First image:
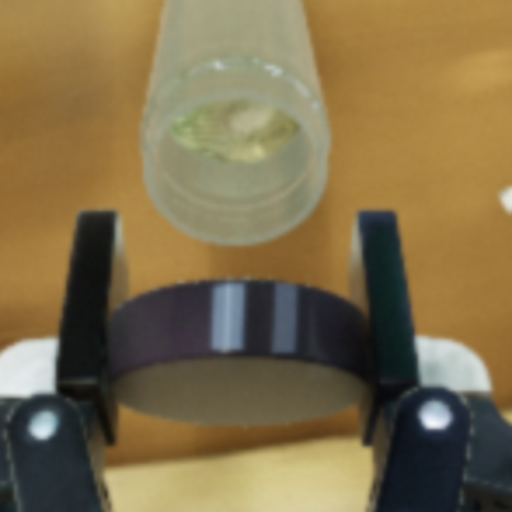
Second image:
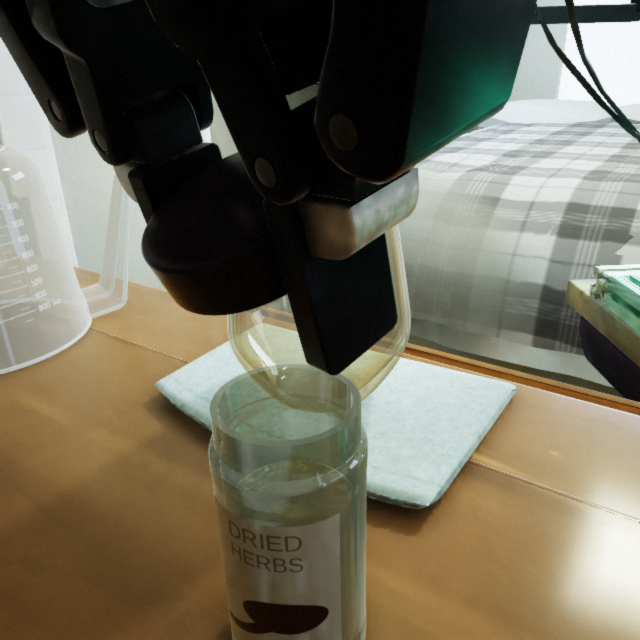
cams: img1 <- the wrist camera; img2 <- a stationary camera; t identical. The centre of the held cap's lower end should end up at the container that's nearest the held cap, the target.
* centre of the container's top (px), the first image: (235, 172)
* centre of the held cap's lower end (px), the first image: (237, 328)
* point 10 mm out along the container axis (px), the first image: (235, 198)
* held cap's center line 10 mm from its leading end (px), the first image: (237, 384)
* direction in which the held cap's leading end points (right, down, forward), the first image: [0.01, -0.91, 0.42]
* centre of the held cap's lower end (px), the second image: (259, 242)
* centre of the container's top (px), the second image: (285, 400)
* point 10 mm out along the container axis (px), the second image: (283, 365)
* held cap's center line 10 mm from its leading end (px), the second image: (238, 206)
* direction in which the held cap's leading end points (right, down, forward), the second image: [0.36, 0.68, 0.64]
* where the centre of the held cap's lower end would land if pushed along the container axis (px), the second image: (271, 408)
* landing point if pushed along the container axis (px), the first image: (236, 191)

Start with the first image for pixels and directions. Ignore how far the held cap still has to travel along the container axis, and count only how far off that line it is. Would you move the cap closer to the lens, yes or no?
Yes

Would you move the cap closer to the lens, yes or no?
Yes

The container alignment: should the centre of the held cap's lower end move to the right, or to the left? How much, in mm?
0 mm

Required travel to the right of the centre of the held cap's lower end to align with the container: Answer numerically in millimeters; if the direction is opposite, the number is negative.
0

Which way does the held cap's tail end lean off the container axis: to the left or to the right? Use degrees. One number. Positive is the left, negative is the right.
1

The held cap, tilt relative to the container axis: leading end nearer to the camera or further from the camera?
nearer

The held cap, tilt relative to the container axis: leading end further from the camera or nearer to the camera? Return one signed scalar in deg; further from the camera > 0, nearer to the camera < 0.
-27

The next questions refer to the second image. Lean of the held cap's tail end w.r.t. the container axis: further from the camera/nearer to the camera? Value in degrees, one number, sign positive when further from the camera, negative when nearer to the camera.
-17
